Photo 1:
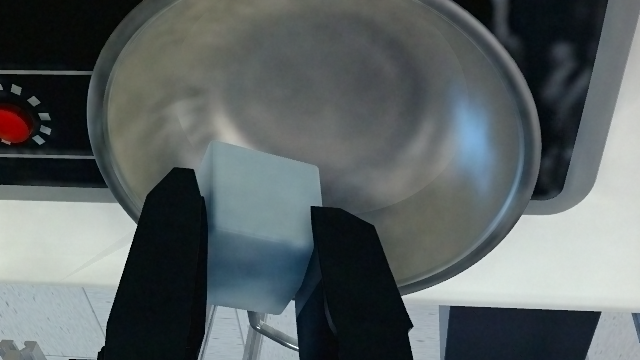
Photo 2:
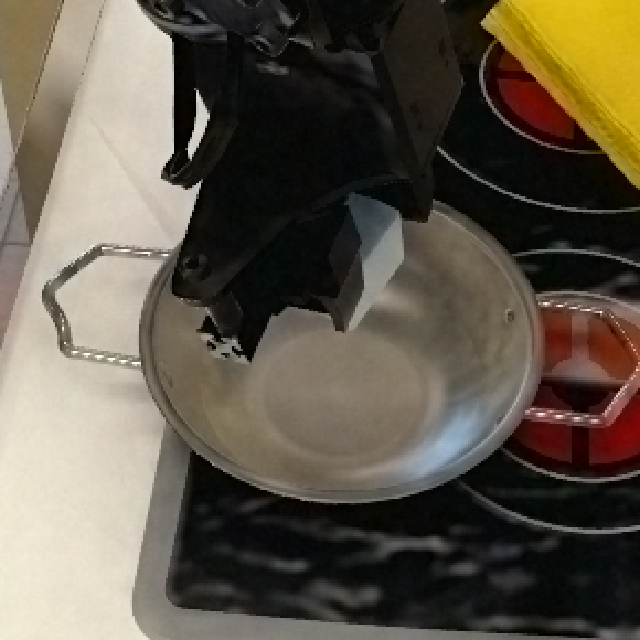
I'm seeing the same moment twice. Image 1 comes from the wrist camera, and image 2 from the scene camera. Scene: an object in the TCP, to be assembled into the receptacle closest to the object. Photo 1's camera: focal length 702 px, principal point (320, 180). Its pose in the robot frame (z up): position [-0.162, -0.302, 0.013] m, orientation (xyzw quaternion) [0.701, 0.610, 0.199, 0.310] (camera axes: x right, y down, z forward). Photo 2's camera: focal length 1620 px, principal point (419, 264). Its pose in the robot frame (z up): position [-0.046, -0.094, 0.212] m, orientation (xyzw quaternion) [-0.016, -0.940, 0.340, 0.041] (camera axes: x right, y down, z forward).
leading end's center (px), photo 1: (246, 190)
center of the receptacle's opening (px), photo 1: (307, 166)
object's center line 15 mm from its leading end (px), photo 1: (248, 242)
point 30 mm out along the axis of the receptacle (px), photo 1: (289, 271)
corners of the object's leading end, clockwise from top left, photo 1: (211, 136), (320, 164), (276, 235), (176, 214)
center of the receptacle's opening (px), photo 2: (343, 327)
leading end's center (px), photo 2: (336, 272)
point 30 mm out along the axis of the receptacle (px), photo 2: (347, 247)
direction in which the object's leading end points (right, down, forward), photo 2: [0.01, 0.49, 0.87]
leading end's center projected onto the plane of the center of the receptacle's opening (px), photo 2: (335, 284)
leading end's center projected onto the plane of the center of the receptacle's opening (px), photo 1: (250, 175)
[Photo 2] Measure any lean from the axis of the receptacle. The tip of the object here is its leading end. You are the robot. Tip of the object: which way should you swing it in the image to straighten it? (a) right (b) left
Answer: b
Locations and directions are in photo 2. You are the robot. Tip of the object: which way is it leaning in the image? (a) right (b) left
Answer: a
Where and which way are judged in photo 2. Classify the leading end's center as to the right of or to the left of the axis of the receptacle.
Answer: left
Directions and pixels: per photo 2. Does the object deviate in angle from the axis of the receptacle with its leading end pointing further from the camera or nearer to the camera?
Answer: further
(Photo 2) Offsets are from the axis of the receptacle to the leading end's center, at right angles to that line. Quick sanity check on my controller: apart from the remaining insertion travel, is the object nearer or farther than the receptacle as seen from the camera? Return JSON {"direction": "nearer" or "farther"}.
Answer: {"direction": "farther"}
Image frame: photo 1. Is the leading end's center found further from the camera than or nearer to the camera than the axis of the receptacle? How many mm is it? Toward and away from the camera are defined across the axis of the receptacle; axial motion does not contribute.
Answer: 6.3 mm further
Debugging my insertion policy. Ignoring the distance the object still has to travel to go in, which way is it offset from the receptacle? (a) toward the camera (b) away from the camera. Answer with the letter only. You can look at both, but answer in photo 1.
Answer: b
